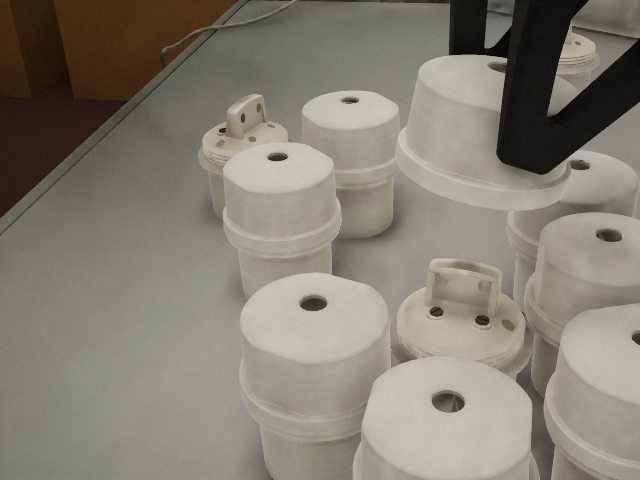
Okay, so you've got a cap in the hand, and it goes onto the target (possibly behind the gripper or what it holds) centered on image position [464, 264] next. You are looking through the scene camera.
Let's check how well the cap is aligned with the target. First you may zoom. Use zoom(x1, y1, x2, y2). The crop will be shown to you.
zoom(310, 30, 640, 360)
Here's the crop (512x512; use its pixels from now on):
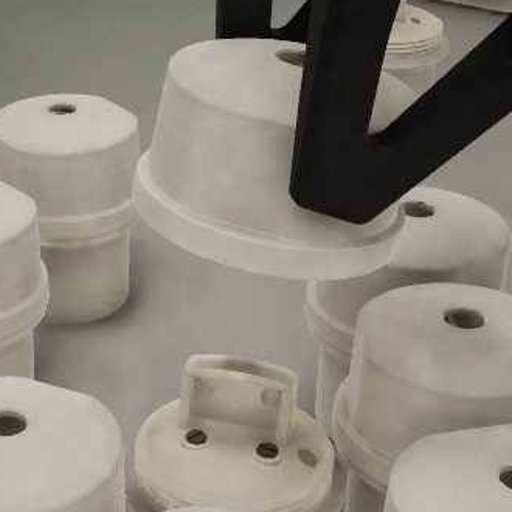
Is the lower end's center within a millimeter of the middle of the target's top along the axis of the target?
No
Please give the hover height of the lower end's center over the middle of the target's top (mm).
39.5
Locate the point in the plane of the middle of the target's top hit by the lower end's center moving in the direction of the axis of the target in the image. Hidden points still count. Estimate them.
(252, 388)
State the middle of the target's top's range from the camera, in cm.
27.7 cm
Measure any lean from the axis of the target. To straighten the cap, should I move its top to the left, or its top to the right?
Top to the left
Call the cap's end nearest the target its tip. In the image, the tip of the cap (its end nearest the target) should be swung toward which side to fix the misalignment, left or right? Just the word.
right
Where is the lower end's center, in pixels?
(263, 216)
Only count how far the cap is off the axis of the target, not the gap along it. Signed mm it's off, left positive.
-2.8 mm
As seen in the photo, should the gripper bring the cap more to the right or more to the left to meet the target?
It should bring it more to the left.
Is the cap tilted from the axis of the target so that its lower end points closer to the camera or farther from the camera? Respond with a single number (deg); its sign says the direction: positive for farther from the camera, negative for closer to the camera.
-3
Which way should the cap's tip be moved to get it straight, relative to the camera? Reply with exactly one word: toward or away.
away
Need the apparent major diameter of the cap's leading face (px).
271
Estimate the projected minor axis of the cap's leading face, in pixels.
108
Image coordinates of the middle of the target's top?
(239, 363)
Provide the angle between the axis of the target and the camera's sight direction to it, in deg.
57
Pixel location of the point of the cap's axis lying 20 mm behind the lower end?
(287, 117)
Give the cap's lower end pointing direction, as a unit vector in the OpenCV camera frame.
[-0.12, 0.85, 0.50]
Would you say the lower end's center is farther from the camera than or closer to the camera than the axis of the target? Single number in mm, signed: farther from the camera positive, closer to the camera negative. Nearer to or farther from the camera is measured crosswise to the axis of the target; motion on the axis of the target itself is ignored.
-8.9
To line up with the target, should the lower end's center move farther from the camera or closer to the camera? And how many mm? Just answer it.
8.9 mm farther
